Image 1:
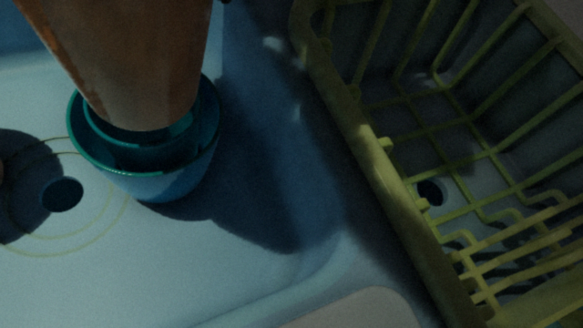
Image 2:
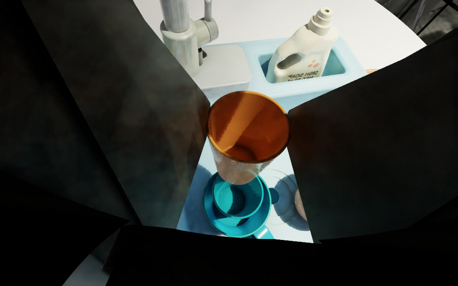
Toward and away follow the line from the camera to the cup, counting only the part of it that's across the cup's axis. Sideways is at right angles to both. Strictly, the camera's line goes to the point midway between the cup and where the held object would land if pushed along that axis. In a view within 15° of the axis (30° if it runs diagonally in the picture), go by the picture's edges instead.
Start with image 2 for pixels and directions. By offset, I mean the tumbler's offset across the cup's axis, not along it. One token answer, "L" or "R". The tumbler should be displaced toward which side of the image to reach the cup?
R
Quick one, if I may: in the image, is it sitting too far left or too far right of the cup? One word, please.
left
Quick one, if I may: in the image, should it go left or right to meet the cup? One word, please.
right
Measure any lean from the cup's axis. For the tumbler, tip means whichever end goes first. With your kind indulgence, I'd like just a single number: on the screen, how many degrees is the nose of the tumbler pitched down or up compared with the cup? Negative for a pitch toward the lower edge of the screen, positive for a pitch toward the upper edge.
-4°
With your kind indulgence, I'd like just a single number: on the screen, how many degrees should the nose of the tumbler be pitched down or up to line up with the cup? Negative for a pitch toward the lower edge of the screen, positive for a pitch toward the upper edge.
+4°
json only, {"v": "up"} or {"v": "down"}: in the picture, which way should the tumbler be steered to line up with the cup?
{"v": "down"}
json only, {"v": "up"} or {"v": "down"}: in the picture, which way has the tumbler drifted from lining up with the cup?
{"v": "up"}
